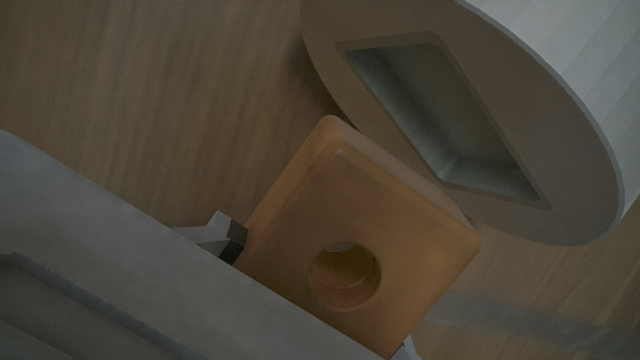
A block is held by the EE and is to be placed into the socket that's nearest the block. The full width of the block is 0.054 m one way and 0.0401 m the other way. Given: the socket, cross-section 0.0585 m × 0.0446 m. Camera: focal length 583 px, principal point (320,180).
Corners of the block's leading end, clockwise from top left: (329,110), (451,196), (487,242), (338,139)
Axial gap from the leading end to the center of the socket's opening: 15.0 mm
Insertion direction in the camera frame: [0.65, -0.73, 0.23]
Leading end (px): (402,171)
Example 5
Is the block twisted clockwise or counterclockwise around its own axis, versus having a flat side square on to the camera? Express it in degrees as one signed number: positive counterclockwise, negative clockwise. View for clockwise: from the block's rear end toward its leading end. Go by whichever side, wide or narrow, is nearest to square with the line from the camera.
-18.7
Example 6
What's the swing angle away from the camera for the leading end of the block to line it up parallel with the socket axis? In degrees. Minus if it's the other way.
26.6
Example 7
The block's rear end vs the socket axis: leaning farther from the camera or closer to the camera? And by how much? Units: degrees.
26.6° farther
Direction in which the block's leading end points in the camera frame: [0.58, -0.78, -0.23]
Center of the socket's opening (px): (438,124)
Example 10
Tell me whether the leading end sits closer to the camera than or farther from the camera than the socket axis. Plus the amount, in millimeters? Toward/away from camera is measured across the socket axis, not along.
9.6 mm farther
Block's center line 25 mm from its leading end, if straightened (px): (350,233)
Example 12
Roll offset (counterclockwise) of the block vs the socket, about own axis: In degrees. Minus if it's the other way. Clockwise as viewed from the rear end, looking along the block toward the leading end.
13.8
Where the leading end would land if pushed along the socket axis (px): (432,136)
